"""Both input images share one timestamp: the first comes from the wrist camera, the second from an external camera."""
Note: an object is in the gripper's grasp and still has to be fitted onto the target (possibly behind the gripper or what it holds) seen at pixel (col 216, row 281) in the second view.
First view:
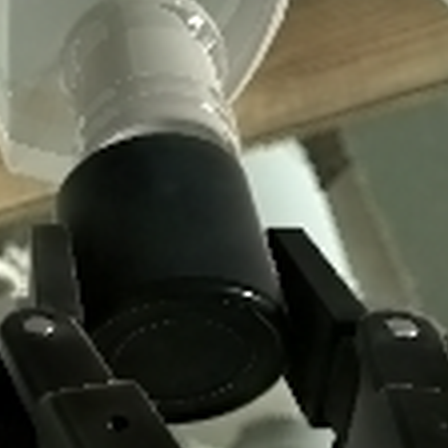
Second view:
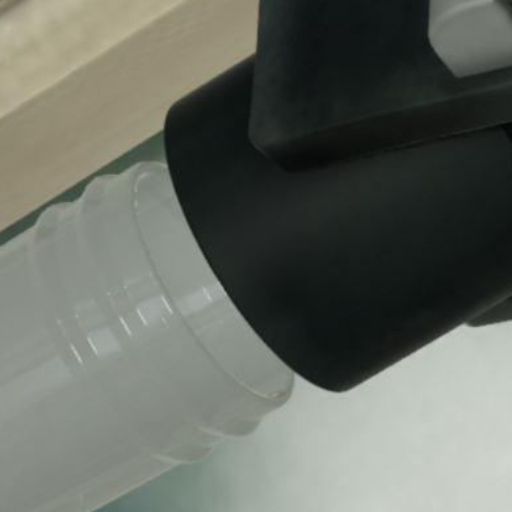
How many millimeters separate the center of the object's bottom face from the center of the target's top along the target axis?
6 mm
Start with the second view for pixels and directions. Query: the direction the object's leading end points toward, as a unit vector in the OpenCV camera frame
[-0.85, 0.46, 0.26]
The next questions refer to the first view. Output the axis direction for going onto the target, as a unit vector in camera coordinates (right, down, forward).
[-0.01, -0.70, 0.71]
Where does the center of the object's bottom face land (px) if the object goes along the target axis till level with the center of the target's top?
[147, 188]
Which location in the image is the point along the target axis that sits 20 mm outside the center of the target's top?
[172, 245]
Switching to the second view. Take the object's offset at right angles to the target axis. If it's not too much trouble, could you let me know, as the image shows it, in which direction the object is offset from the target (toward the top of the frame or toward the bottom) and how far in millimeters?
Toward the top of the frame, 1 mm
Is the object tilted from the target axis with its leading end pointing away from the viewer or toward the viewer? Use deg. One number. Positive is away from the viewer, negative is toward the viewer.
1
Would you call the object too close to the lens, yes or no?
No
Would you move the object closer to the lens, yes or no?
Yes
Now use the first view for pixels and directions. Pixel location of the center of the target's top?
[160, 179]
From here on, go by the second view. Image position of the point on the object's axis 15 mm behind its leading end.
[364, 187]
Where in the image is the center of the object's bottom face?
[263, 247]
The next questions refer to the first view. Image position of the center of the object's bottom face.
[151, 208]
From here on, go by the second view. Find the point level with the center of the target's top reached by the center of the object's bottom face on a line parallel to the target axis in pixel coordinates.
[221, 272]
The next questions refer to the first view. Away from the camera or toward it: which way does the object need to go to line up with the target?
toward
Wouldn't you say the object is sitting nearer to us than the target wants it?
No
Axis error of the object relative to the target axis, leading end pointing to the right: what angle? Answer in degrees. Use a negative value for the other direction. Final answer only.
0
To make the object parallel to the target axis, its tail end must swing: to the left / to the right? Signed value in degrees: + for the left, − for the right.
0
